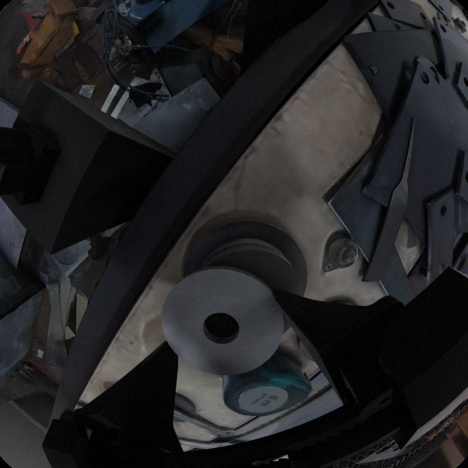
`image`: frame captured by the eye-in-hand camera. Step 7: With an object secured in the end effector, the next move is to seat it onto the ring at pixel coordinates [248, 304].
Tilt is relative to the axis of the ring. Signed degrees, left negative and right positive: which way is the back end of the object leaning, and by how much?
-4°
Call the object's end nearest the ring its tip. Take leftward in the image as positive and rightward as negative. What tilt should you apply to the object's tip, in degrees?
4°
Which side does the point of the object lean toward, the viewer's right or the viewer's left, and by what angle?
The viewer's right, 4°
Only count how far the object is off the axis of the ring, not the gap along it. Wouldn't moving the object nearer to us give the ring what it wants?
Yes
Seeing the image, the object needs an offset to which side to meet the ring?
The right
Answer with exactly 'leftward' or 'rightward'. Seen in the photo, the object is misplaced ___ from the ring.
leftward
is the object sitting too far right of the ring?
no
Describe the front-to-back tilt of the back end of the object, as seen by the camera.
Leaning toward the camera
